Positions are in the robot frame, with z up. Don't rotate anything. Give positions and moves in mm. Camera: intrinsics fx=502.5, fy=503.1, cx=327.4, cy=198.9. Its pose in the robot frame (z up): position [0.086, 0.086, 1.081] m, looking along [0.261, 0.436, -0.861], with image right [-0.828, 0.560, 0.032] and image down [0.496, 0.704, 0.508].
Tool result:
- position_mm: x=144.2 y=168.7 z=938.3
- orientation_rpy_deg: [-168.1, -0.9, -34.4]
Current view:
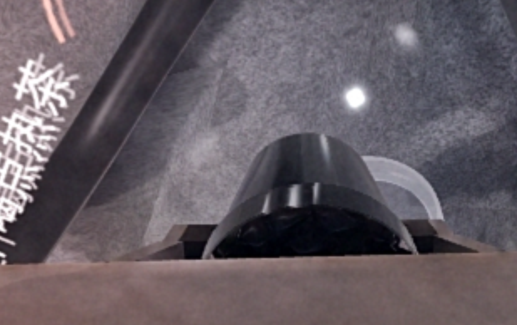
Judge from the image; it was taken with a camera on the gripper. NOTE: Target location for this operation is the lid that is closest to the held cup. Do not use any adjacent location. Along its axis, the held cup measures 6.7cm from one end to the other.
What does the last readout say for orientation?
[-168.1, -0.9, -34.4]
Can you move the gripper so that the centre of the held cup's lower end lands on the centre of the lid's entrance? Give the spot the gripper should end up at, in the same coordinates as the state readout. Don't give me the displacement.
x=139.5 y=205.1 z=934.2
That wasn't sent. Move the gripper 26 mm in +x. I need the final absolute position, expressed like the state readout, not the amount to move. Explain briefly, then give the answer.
Now at x=144.2 y=168.7 z=938.3
Move by x=26.0 y=0.0 z=0.0
x: 144.2 + 26.0 = 170.2
y: 168.7 + 0.0 = 168.7
z: 938.3 + 0.0 = 938.3
So: x=170.2 y=168.7 z=938.3
